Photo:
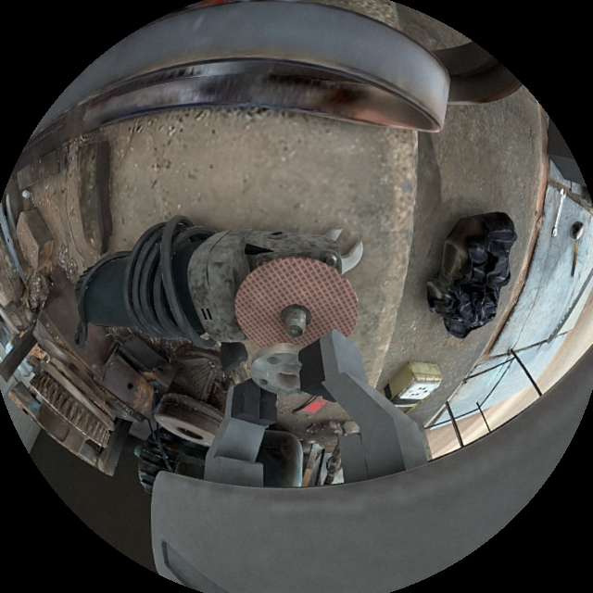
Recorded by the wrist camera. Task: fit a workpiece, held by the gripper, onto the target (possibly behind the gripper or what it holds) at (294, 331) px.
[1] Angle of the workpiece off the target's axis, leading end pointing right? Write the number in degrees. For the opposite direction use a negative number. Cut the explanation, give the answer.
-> 0
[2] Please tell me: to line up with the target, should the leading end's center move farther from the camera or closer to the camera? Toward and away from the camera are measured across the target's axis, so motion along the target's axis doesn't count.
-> closer
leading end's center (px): (287, 367)
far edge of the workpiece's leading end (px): (286, 386)
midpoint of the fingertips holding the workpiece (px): (285, 366)
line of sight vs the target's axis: 42 deg
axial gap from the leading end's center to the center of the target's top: 19 mm
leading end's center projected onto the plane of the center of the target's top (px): (290, 336)
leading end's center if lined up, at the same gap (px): (292, 362)
